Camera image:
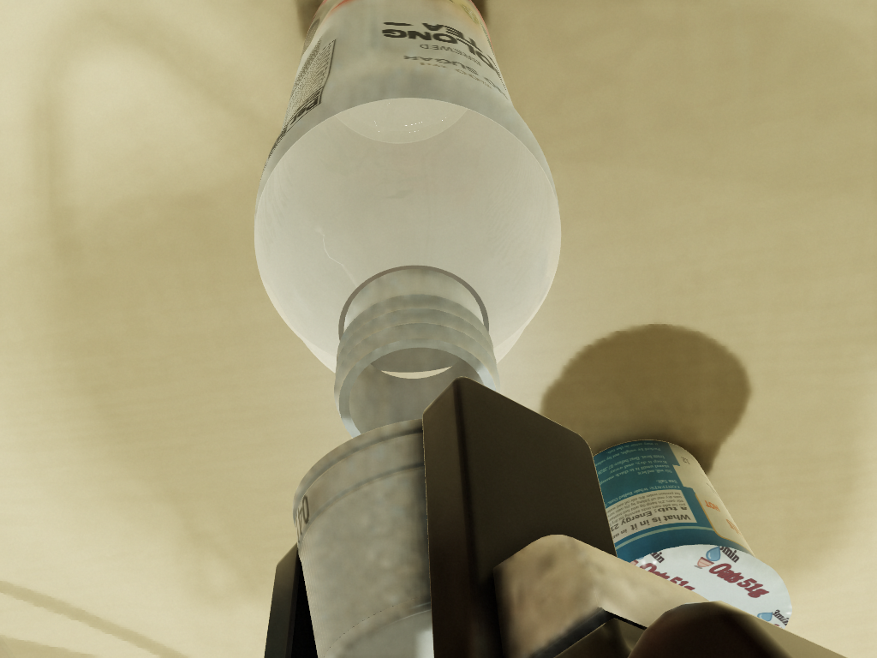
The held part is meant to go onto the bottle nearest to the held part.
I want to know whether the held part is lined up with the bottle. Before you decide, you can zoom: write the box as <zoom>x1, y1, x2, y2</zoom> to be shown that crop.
<zoom>240, 268, 630, 658</zoom>
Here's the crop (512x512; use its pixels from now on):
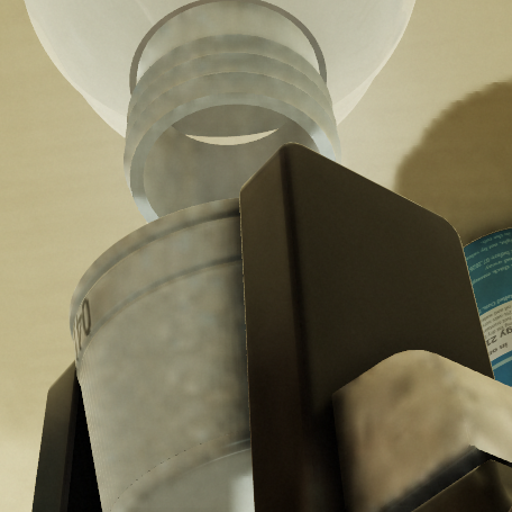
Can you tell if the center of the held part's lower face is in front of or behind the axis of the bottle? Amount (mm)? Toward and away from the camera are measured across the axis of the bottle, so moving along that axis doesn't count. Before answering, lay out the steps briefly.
Leading end at (226, 294), bottle at (234, 178)
Gap along the axis ≈ 20.8 mm
Pushed straight on, it lands at (221, 169)
Its miss has a component of 9.4 px toward the viewer
Scale that way ≈ 6.58 px/mm
Offset = 9.4 / 6.58 = 1.4 mm
=> In front, 1.4 mm
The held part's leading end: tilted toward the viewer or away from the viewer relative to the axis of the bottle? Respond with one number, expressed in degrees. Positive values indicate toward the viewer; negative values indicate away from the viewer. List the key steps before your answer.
If it were straight, the held part would be seen about 44° from end-on
It's seen about 57° from end-on
Its back end leans 57 - 44 = 13° away from the viewer, so its leading end points toward the viewer
=> 13
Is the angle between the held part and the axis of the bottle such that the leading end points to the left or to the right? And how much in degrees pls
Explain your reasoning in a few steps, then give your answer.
Leading end at (226, 294)
10 mm back along its center line: (245, 380)
If it were straight, that would be at (230, 368)
The difference has a component of 15.1 px to the right
At about 10.38 px/mm, that's 15.1 / 10.38 = 1.5 mm
Its back end leans asin(1.5 / 10) = 9° that way, so its leading end points to the left
=> Left, 9°
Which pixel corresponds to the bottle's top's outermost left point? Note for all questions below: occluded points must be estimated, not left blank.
(128, 184)
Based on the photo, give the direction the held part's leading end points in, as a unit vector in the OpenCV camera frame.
[-0.20, -0.70, 0.68]
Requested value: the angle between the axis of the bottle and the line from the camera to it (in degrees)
38°
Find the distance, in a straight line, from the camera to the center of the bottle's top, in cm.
13.0 cm
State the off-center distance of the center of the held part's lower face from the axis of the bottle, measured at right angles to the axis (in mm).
2.0 mm
